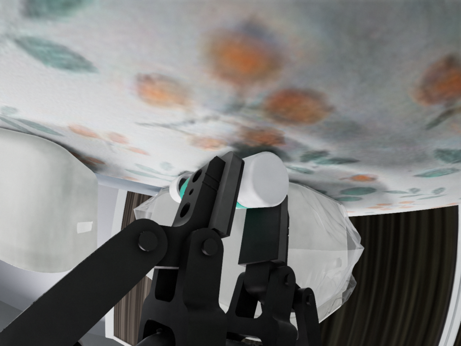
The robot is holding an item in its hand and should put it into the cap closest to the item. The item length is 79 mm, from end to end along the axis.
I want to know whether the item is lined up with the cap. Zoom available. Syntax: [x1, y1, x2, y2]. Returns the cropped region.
[130, 140, 230, 240]
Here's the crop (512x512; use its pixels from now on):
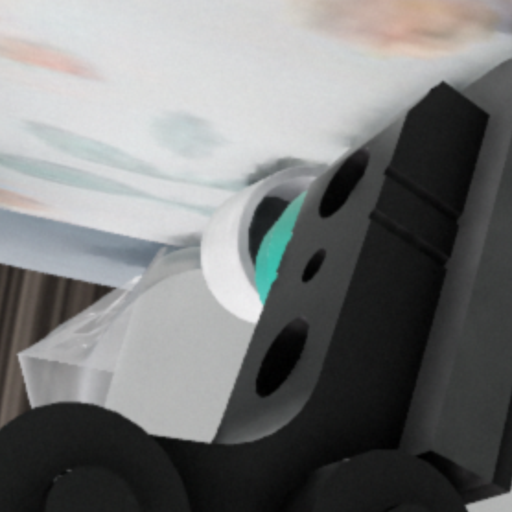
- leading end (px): (318, 275)
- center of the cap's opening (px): (312, 241)
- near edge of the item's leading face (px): (256, 291)
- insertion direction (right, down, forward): [-0.49, 0.16, 0.86]
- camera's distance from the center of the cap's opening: 17.3 cm
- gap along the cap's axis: 14.4 mm
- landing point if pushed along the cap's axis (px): (286, 281)
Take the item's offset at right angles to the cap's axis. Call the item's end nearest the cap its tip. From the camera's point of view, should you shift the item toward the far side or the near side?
The far side
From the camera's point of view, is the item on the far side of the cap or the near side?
The near side
